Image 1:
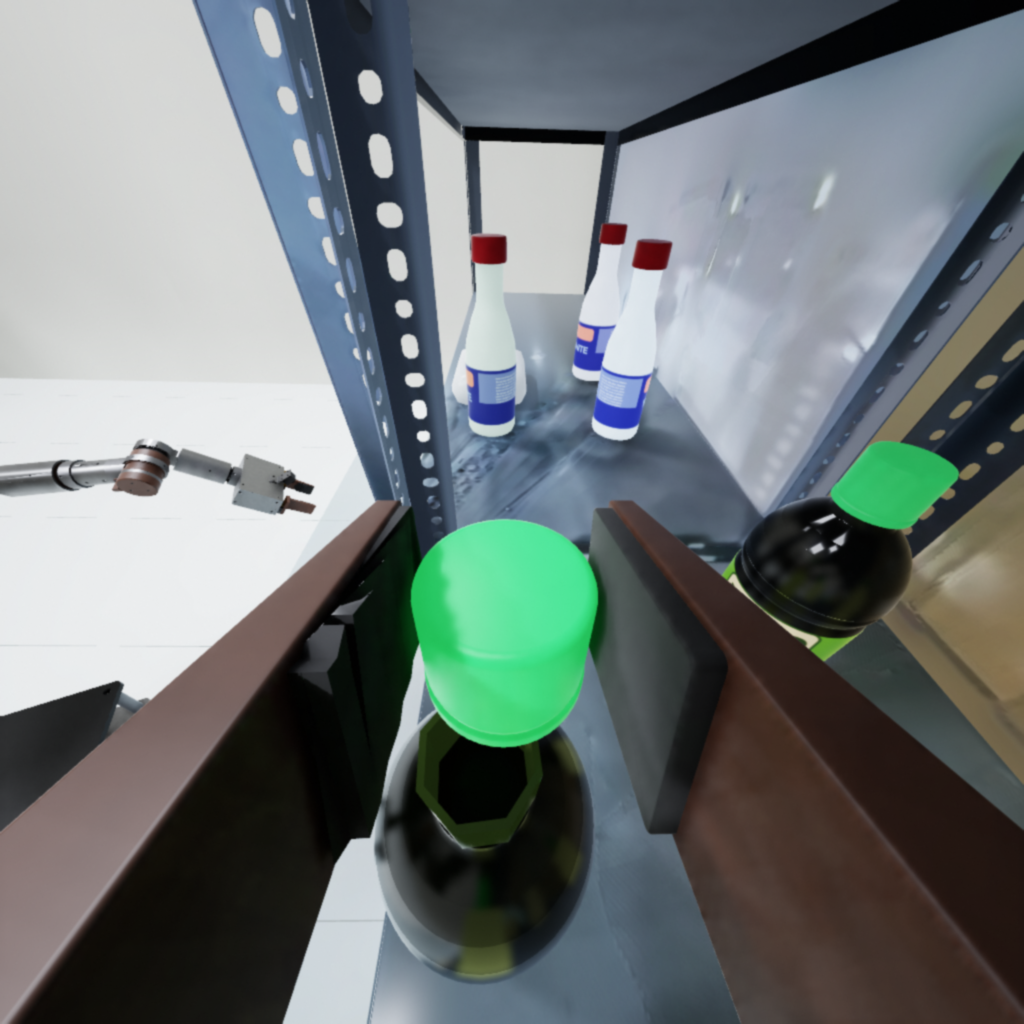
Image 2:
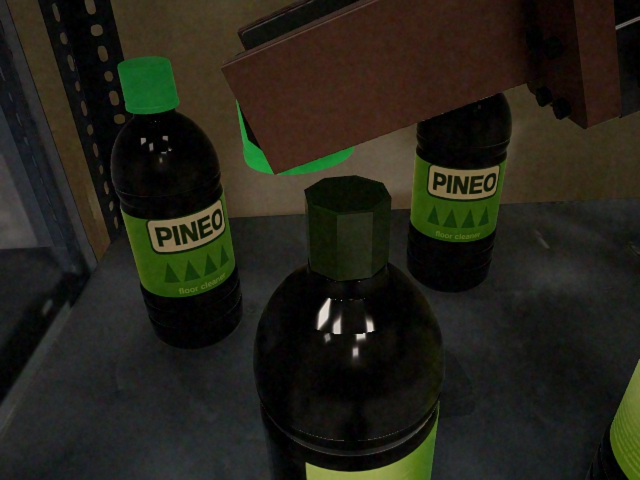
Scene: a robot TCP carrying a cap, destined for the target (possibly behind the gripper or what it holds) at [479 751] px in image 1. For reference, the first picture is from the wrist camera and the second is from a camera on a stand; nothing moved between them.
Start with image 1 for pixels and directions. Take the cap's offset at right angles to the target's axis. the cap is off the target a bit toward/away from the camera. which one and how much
away, 12.1 mm
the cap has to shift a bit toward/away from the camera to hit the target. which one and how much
toward, 12.1 mm
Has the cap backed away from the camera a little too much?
Yes
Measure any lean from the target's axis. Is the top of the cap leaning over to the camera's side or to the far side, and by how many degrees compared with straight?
To the far side, 3 degrees.
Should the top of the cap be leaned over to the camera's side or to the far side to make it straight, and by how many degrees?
To the camera's side, 3 degrees.
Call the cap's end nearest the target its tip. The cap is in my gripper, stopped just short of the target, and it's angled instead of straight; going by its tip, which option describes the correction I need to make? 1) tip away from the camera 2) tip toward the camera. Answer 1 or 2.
1
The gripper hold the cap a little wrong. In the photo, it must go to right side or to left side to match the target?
Left side
